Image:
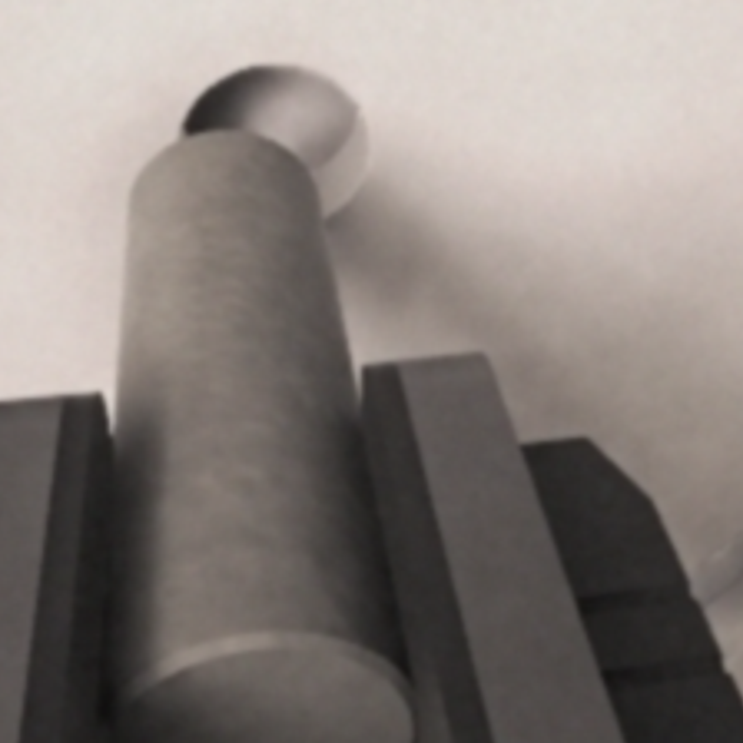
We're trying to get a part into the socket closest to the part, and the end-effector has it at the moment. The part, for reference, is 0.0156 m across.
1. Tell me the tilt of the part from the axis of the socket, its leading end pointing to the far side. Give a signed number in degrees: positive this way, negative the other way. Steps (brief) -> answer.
If it were straight, the part would be seen about 33° from end-on
It's seen about 31° from end-on
Its tail end leans 33 - 31 = 2° to the near side, so its leading end points to the far side
So: 2
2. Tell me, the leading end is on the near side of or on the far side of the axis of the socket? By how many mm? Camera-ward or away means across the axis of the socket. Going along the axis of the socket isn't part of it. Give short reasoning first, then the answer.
Leading end at [224, 212], socket at [274, 152]
Gap along the axis ≈ 10.1 mm
Pushed straight in, it lands at [222, 150]
Its miss has a component of 5.2 px to the near side
Scale that way ≈ 9.83 px/mm
Offset = 5.2 / 9.83 = 0.5 mm
So: 0.5 mm to the near side
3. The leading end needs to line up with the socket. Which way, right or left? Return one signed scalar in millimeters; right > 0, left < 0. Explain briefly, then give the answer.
Leading end at [224, 212], socket at [274, 152]
Gap along the axis ≈ 10.1 mm
Pushed straight in, it lands at [222, 150]
Its miss has a component of 52.4 px left
Scale that way ≈ 11.37 px/mm
Offset = 52.4 / 11.37 = 4.6 mm
So: 4.6
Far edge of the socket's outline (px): [279, 231]
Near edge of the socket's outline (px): [269, 66]
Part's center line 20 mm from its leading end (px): [235, 366]
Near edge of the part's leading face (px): [217, 127]
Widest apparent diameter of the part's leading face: 193 px
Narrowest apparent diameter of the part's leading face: 163 px
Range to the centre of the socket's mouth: 10.9 cm
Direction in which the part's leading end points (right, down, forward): [-0.14, -0.51, 0.85]
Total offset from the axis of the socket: 4.6 mm
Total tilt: 1 degree
